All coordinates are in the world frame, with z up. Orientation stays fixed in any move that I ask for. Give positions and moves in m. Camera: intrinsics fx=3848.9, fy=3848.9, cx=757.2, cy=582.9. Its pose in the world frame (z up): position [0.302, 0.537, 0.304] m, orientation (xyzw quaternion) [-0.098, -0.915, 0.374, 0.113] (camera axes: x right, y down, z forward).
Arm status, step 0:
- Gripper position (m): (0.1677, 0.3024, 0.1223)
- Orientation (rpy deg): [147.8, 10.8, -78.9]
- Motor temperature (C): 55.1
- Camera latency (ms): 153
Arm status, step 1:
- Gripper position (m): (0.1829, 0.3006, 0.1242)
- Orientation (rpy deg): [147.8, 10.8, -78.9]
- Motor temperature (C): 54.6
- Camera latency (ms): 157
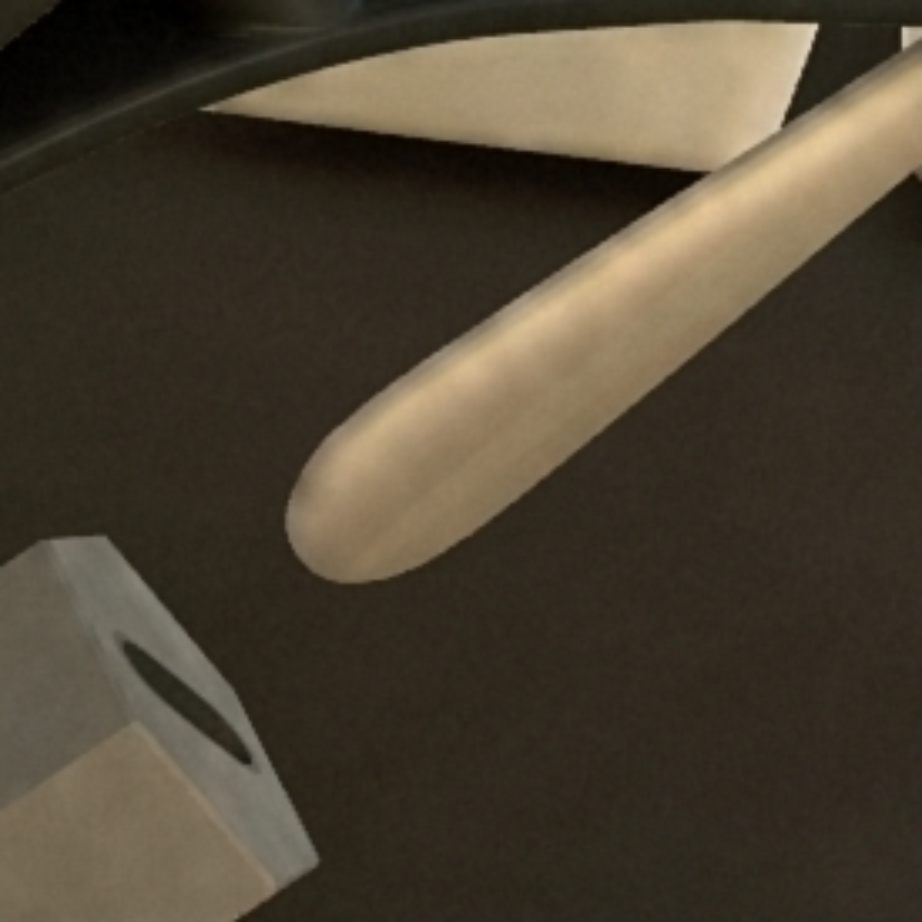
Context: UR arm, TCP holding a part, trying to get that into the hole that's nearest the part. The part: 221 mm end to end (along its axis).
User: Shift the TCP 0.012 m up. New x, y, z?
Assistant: (0.1829, 0.3006, 0.1362)

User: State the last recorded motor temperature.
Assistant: 54.6 C
